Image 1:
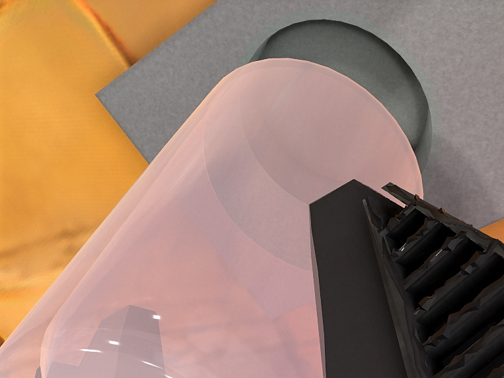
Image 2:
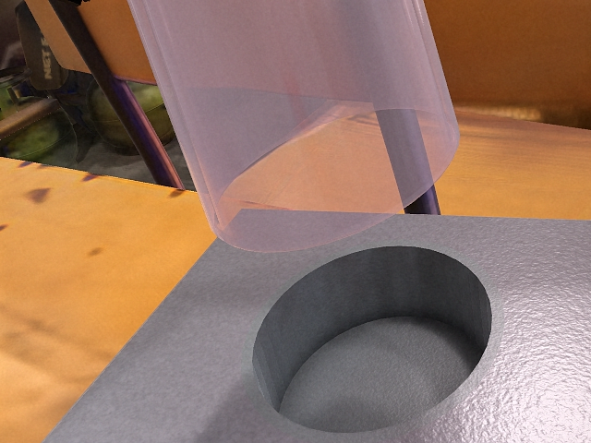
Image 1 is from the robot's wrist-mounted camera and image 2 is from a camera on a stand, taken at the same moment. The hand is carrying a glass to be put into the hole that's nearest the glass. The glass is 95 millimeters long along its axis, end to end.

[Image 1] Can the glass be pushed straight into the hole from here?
No. Tilt the glass's tail end 3° right and 4° towards the camera, pivoting on its leading end. Move the glass 0.3 cm right. Then push it straight in.
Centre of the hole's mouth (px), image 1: [333, 123]
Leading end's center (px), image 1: [305, 176]
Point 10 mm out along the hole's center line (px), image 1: [330, 134]
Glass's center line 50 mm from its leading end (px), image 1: [249, 295]
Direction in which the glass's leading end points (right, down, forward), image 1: [0.29, -0.47, 0.83]
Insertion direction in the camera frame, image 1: [0.22, -0.43, 0.87]
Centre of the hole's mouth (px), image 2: [369, 324]
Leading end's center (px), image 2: [333, 171]
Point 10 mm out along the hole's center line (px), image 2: [363, 293]
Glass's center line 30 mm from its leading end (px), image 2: [294, 43]
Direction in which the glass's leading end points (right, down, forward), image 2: [0.29, 0.84, 0.46]
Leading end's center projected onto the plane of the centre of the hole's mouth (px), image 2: [364, 317]
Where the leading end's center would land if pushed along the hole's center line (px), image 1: [324, 121]

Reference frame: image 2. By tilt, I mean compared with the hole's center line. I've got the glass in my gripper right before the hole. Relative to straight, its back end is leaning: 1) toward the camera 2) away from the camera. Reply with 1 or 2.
2

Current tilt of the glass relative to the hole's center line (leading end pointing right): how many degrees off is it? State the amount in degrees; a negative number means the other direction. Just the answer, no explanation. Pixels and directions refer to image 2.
4

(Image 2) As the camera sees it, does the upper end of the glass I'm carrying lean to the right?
No

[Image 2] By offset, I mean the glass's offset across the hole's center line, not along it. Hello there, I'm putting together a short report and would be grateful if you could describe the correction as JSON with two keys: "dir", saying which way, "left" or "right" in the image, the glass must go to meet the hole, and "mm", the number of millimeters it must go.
{"dir": "right", "mm": 1}

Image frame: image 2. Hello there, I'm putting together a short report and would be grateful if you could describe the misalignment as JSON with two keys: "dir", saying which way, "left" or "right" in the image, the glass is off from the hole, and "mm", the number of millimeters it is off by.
{"dir": "left", "mm": 1}
